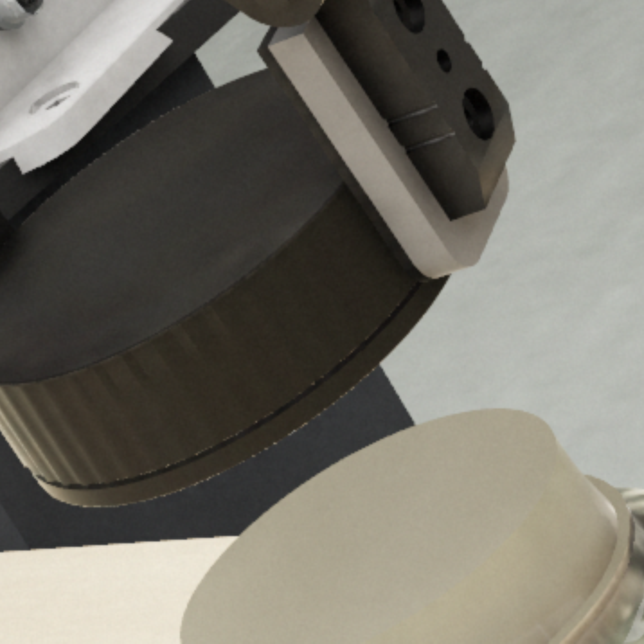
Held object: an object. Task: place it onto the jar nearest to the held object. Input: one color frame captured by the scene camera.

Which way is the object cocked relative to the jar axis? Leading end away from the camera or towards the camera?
away
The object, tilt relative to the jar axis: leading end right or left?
right
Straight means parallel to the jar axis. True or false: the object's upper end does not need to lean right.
false
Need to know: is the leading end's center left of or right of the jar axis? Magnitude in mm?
0.6 mm right
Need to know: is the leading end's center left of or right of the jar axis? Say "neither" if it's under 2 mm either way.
neither
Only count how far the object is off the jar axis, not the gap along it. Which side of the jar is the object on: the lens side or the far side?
the lens side
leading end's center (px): (248, 334)
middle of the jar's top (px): (366, 538)
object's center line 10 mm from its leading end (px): (206, 273)
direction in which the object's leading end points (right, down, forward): [0.51, 0.77, 0.37]
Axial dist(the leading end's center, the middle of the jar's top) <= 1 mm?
no
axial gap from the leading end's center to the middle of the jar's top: 33.6 mm
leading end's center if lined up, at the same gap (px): (238, 326)
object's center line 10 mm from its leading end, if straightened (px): (209, 269)
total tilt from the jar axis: 5 deg
